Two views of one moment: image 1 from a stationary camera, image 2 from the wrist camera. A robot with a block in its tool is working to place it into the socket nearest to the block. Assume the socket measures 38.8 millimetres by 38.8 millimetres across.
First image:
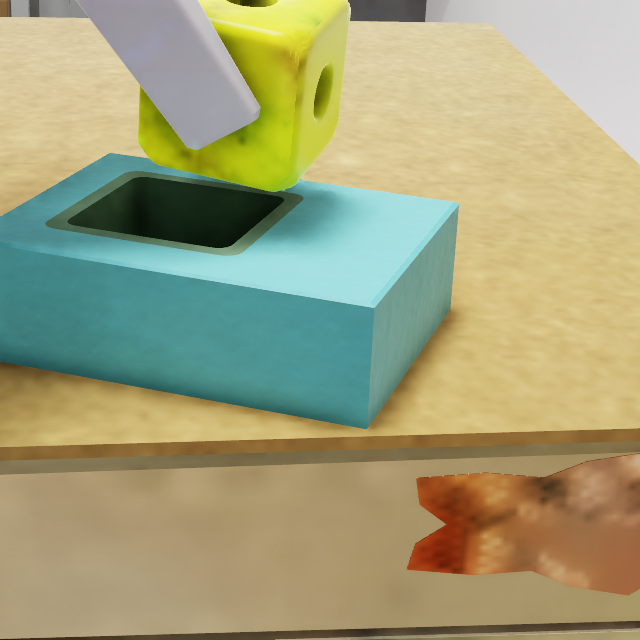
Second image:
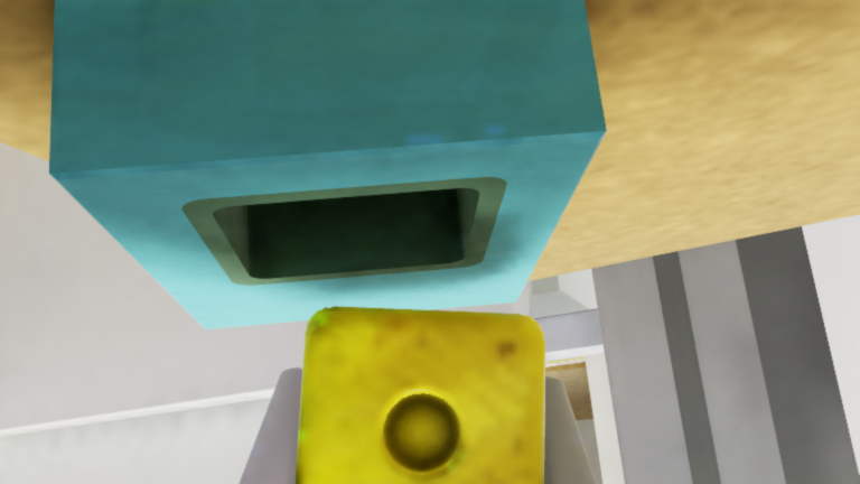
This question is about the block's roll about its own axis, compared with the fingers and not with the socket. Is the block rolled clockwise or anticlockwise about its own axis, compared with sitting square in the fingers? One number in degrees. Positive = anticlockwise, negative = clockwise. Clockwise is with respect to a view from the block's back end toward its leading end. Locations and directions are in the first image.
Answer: 1
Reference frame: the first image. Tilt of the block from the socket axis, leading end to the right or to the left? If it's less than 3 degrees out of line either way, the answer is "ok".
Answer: ok
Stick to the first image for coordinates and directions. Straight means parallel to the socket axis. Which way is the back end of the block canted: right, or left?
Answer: It's canted right.
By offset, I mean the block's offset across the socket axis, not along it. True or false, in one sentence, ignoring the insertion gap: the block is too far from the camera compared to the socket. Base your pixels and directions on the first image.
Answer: True, it is too far from the camera.
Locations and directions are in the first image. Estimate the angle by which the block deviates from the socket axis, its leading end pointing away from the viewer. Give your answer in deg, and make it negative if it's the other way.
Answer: 9
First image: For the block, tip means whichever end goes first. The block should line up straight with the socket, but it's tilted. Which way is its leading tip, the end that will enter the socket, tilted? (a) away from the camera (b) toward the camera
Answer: a
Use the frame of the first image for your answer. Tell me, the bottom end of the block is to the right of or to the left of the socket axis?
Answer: Right
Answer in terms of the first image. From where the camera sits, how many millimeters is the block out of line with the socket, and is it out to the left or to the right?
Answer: 14 mm, to the right
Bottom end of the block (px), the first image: (239, 150)
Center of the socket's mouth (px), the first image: (179, 210)
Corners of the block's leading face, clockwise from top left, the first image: (135, 163), (196, 105), (337, 137), (287, 200)
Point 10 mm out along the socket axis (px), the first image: (179, 167)
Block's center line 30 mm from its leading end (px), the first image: (248, 25)
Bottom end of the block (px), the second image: (425, 321)
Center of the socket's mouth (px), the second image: (353, 238)
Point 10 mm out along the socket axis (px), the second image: (357, 298)
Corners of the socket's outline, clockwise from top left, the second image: (208, 208), (481, 186), (463, 262), (251, 280)
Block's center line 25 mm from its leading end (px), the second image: (419, 473)
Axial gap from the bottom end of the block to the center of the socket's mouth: 1.3 cm
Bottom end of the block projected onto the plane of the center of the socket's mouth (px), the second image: (418, 251)
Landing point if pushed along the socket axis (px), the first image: (238, 202)
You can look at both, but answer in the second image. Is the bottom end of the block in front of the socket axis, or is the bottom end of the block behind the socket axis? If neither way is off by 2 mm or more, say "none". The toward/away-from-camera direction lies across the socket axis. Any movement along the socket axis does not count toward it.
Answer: Behind
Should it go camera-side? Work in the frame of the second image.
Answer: Yes.
